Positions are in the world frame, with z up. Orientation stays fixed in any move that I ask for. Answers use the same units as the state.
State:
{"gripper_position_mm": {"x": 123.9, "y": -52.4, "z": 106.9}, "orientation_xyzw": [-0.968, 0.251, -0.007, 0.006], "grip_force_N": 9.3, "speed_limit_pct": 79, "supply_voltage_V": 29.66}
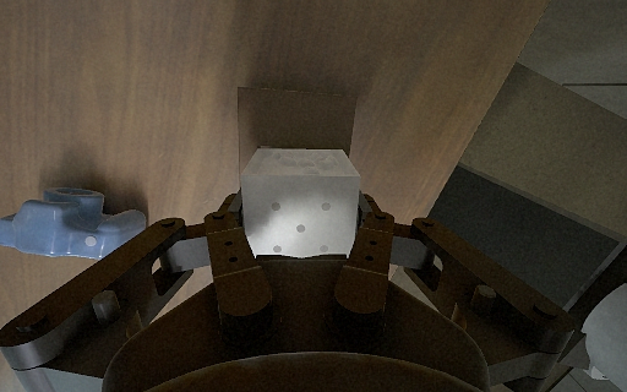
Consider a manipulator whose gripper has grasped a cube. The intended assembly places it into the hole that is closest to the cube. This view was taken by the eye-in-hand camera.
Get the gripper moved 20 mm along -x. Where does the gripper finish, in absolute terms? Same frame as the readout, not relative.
{"x": 103.9, "y": -52.4, "z": 106.9}
